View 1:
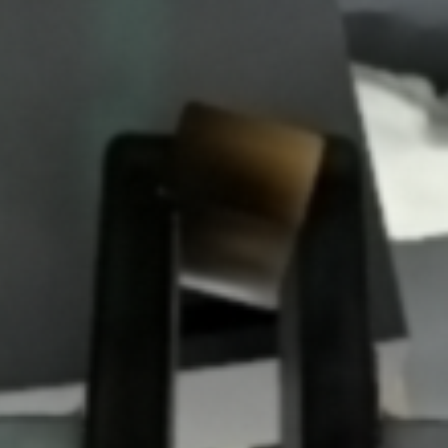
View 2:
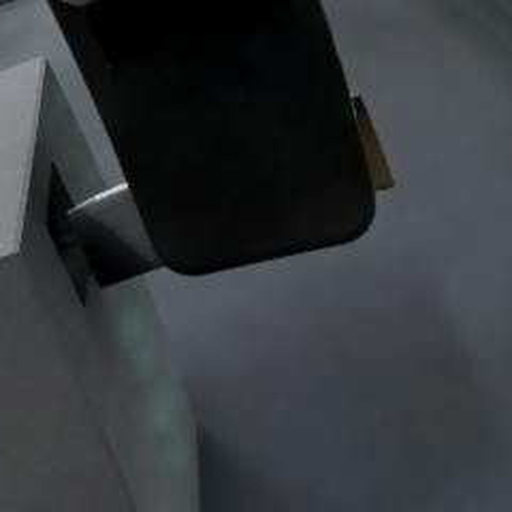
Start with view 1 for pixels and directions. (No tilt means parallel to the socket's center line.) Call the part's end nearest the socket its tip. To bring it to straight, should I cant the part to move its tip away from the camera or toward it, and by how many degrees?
Tip toward the camera, 7°
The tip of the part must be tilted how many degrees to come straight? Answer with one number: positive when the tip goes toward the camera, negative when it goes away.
+7°
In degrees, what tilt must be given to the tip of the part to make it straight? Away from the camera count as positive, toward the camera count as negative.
-7°
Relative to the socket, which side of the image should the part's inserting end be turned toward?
Right
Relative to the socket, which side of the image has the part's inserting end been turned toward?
Left
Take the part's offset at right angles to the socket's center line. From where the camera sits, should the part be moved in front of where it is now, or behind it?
in front
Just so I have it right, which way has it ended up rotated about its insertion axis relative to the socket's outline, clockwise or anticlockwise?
Clockwise
